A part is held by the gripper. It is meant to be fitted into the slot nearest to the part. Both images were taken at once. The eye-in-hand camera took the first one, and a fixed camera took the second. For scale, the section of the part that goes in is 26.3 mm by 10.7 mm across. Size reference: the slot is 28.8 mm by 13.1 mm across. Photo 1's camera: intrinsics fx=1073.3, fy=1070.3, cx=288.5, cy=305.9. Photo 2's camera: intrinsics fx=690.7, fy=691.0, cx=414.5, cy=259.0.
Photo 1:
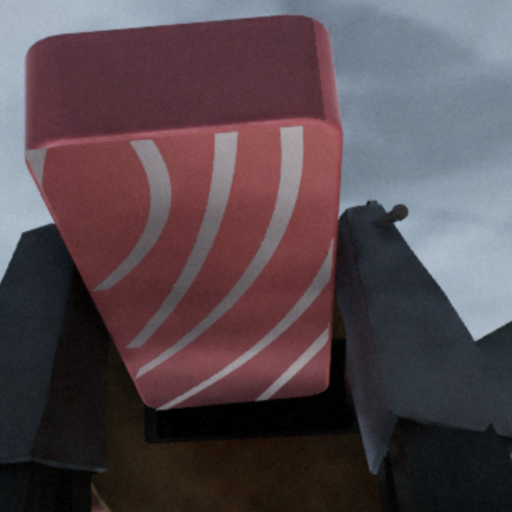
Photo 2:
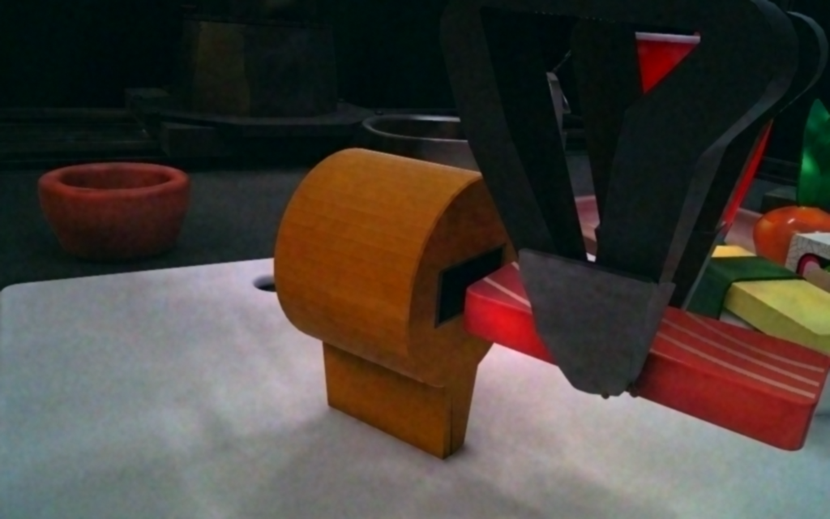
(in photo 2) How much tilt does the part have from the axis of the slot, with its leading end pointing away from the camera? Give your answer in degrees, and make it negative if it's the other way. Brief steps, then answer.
Leading end at [486, 293]
50 mm back along its center line: [687, 359]
If it were straight, that would be at [688, 355]
The difference has a component of 0.2 px away from the camera
At about 0.86 px/mm, that's 0.2 / 0.86 = 0.2 mm
Its tail end leans asin(0.2 / 50) = 0° that way
So: 0
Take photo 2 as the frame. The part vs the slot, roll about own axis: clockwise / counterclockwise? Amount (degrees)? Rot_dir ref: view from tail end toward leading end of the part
counterclockwise, 3 degrees
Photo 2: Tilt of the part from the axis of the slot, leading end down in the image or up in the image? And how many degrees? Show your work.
Leading end at [486, 293]
50 mm back along its center line: [687, 359]
If it were straight, that would be at [688, 355]
The difference has a component of 4.1 px down in the image
At about 4.68 px/mm, that's 4.1 / 4.68 = 0.9 mm
Its tail end leans asin(0.9 / 50) = 1° that way, so its leading end points up in the image
So: up, 1 degree
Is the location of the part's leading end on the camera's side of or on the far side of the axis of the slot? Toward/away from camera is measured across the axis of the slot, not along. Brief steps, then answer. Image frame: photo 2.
Photo 2: leading end at [486, 293], slot at [472, 283]
Photo 1: leading end at [235, 369], slot at [253, 390]
Let g be the gap along the axis, d the offset away from photo 2's camera, and s the offset downward in photo 2
s ≈ 1.3 mm
In photo 2 it looks 4.2 mm out along the axis: 0.89 g + 0.46 d = 4.2
In photo 1 it looks -2.1 mm across the axis (right is positive): -0.86 d + 0.51 s = -2.1
Solving: g = 3.1 mm, d = 3.2 mm
So: far side
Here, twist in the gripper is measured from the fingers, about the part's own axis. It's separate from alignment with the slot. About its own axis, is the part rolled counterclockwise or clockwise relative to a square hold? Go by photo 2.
counterclockwise
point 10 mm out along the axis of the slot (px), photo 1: [250, 369]
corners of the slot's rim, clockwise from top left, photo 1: [156, 353], [347, 343], [353, 428], [156, 438]
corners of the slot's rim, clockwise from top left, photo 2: [442, 272], [503, 246], [497, 292], [438, 324]
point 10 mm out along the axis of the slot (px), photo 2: [507, 294]
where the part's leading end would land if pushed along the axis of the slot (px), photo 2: [476, 289]
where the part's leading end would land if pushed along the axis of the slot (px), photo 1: [236, 375]
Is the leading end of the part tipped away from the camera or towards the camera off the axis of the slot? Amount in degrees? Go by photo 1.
towards, 1 degree
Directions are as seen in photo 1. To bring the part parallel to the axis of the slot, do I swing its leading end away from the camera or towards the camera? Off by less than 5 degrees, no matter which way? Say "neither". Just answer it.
neither
